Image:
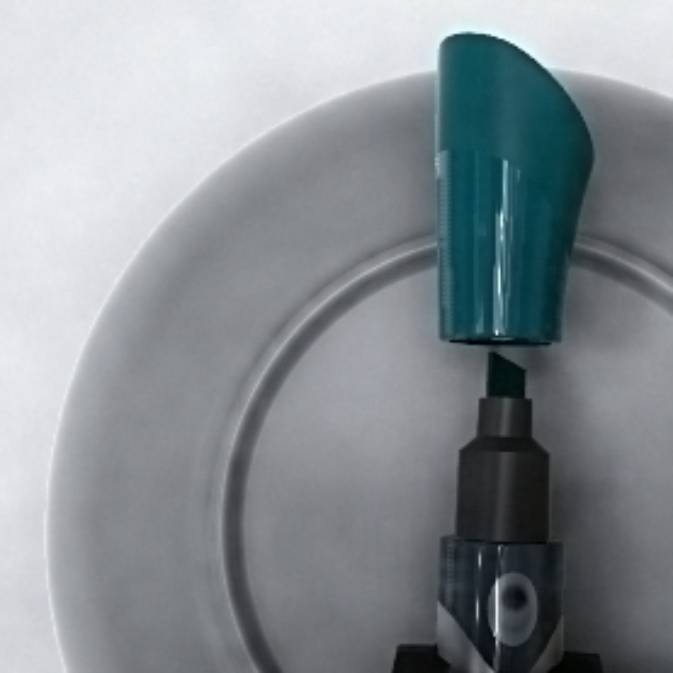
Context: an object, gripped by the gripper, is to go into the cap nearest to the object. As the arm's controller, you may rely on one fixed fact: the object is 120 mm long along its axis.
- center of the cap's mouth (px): x=500, y=342
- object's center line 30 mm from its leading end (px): x=494, y=584
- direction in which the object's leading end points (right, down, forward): [0.03, -0.98, 0.19]
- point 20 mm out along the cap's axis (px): x=496, y=497
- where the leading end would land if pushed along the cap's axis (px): x=501, y=343
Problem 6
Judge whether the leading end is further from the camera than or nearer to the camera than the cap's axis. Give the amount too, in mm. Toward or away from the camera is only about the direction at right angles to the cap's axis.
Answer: Can't tell exactly from this view: somewhere between 6.0 mm nearer and 15.0 mm further. A closer look or another angle would help.
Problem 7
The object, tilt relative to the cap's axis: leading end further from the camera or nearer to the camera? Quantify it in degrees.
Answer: further, 2.6°
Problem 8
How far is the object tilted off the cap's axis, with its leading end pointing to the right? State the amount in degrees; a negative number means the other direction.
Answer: 0.0
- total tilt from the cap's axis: 2.6°
